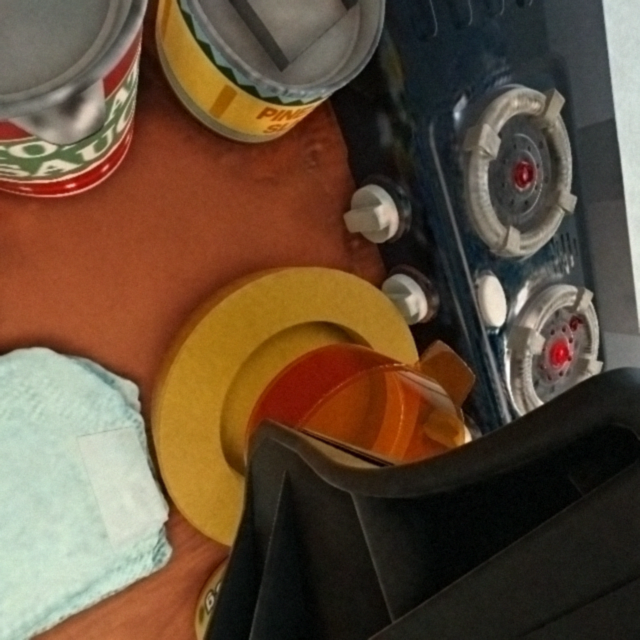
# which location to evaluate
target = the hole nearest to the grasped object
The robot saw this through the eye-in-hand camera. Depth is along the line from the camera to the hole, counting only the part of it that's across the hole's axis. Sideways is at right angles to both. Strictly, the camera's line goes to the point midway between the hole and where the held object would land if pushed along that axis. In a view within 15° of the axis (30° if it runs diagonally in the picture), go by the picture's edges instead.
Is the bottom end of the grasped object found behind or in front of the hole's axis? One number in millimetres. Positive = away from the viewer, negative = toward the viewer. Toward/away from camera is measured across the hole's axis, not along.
8

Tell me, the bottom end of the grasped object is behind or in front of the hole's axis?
Behind

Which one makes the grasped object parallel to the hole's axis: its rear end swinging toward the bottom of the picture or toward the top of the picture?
Up

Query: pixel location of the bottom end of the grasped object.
(332, 430)

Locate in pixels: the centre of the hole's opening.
(313, 412)

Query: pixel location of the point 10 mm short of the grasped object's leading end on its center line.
(342, 440)

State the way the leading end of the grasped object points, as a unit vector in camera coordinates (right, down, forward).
[-0.45, -0.21, 0.87]

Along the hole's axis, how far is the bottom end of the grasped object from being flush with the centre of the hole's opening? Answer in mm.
9 mm

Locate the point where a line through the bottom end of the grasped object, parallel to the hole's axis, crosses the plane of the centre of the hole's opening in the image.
(322, 422)

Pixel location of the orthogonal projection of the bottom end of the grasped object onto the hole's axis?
(322, 419)
